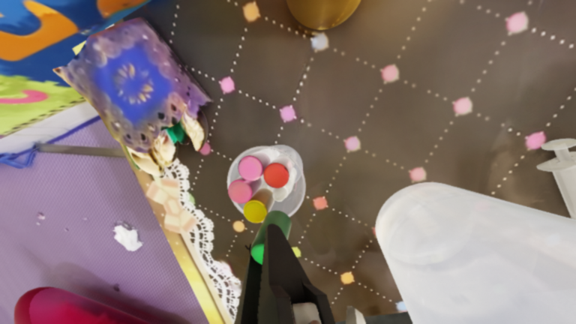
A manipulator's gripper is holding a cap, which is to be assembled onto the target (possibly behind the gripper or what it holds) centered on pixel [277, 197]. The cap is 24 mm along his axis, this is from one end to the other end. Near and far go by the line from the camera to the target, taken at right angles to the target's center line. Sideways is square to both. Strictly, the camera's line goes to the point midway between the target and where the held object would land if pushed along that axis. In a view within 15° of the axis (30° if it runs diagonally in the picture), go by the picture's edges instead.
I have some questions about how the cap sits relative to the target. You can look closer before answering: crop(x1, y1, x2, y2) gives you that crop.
crop(230, 170, 330, 270)
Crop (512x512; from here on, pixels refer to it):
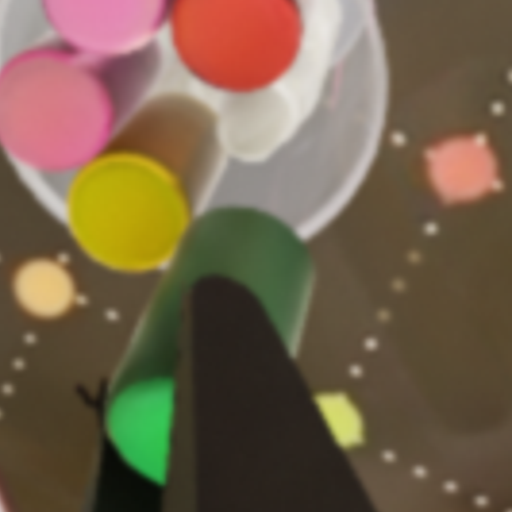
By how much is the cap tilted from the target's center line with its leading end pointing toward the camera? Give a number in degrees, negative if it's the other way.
12
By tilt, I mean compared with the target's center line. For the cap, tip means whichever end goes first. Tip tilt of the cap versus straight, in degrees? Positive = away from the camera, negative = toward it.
-12°
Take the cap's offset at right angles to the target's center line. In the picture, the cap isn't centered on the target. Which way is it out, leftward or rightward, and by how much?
Rightward, 6 mm
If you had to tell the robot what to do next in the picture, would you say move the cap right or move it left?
I'd say move it left.
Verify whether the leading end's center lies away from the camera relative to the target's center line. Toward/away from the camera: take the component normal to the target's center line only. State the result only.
yes
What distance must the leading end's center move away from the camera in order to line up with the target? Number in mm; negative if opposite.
-7
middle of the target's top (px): [244, 141]
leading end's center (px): [245, 264]
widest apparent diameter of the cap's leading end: 140 px
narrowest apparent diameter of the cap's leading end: 107 px
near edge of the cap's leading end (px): [267, 212]
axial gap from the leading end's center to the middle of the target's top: 15 mm
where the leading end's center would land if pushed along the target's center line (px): [265, 204]
